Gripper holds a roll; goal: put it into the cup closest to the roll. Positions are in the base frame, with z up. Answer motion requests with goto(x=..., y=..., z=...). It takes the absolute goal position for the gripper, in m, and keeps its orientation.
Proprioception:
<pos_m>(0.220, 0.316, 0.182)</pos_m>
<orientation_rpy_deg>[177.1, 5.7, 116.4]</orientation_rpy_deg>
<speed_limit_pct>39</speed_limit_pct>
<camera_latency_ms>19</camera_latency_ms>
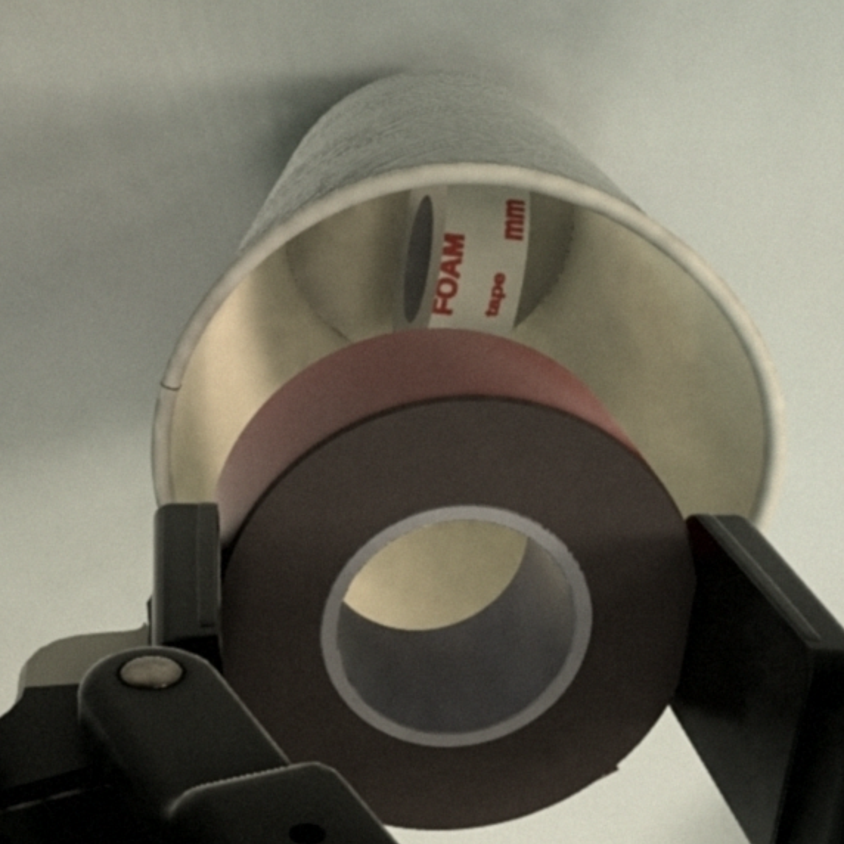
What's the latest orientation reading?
[177.1, 5.7, 116.4]
